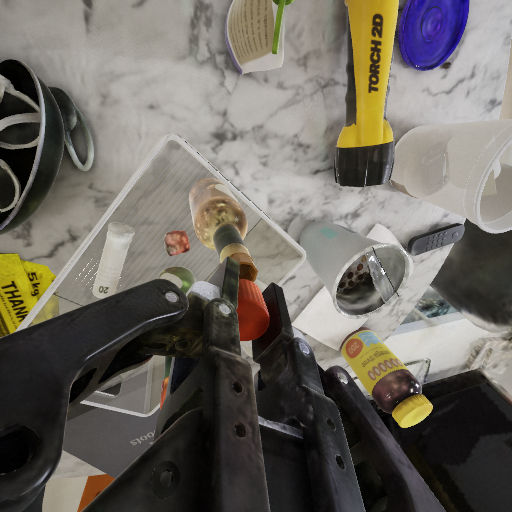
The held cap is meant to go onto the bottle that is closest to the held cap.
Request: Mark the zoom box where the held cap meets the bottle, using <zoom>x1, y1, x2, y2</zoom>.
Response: <zoom>190, 250, 290, 350</zoom>
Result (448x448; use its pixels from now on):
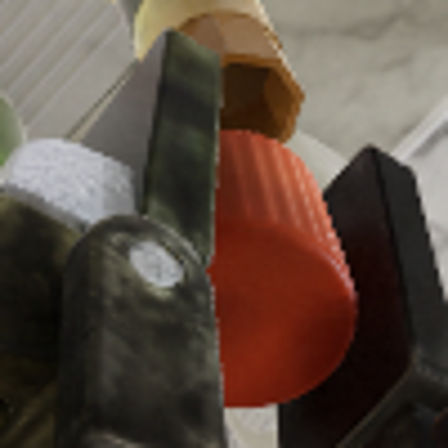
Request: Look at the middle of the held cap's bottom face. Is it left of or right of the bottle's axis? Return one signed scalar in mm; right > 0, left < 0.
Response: -6.2
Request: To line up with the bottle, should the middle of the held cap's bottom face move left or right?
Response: Right
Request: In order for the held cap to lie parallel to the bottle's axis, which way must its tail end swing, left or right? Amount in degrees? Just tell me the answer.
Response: 7 degrees right
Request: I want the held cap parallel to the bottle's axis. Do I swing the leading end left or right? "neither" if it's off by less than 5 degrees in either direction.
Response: Left
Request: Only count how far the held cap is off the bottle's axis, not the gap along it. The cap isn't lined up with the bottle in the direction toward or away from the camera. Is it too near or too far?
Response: Too near
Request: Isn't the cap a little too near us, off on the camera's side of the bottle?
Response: Yes
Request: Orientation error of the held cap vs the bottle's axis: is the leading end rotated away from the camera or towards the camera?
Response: Away
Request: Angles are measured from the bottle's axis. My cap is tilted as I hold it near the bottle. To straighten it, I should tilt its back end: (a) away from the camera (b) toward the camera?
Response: a
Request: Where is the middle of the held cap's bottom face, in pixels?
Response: (226, 215)
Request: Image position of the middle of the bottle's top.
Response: (238, 111)
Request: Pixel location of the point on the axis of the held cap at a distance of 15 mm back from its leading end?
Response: (235, 298)
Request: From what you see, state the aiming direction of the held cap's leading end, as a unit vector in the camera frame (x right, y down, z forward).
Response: [-0.12, -0.42, 0.90]
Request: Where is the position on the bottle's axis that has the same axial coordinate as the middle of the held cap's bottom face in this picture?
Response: (285, 221)
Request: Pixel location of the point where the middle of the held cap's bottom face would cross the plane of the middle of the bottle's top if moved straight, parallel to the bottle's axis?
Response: (186, 104)
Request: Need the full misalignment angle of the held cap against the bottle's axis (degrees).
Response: 9
